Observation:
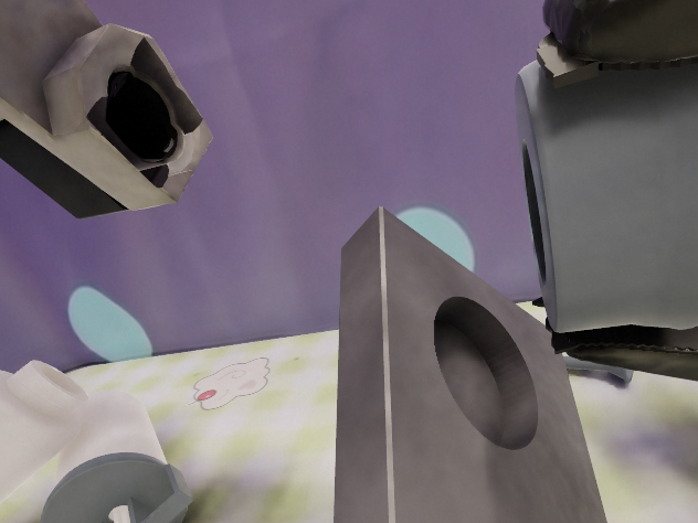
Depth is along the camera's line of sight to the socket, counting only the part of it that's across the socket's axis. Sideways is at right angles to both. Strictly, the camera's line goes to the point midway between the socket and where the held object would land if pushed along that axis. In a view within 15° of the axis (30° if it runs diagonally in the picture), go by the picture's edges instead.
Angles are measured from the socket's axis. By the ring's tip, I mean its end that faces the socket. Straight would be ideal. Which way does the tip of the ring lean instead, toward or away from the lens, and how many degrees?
Toward the lens, 20°
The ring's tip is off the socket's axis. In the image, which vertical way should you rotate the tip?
Down
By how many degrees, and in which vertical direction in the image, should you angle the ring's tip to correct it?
19° down
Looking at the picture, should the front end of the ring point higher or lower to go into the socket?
lower
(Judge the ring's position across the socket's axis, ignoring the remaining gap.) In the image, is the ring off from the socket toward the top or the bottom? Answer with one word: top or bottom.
top
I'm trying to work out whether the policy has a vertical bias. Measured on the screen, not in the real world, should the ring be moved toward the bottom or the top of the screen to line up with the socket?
Bottom
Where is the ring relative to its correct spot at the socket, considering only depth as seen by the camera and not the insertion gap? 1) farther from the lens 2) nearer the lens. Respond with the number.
2
